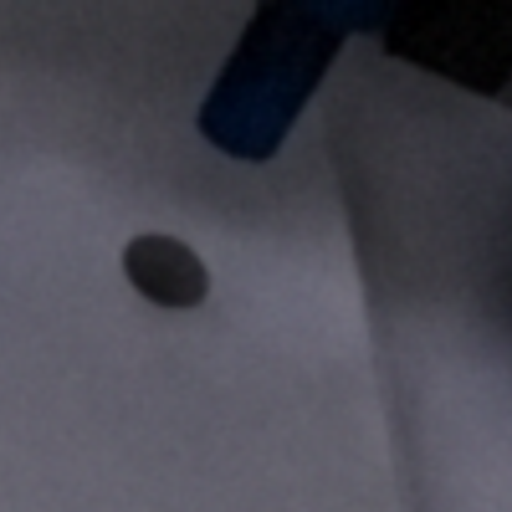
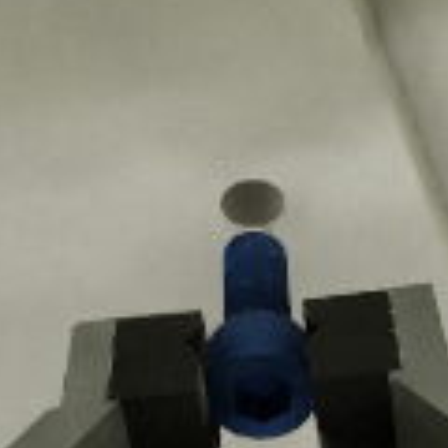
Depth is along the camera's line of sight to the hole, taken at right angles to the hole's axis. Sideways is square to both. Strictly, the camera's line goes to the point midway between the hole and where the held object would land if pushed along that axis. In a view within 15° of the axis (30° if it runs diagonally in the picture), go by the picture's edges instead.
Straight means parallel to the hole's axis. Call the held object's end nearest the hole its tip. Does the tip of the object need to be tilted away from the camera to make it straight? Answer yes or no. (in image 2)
no
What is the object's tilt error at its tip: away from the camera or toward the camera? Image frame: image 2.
The tip is off by 11.8° away from the camera.
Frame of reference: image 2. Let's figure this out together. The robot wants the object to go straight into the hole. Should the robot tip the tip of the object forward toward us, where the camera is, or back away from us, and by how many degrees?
Forward toward us, 11.8 degrees.
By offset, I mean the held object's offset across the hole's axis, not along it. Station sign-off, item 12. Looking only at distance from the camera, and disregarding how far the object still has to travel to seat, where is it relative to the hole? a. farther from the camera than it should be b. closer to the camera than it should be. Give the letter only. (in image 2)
b
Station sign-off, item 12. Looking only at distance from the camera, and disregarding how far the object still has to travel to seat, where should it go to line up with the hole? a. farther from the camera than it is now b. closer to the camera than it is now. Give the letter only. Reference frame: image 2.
a
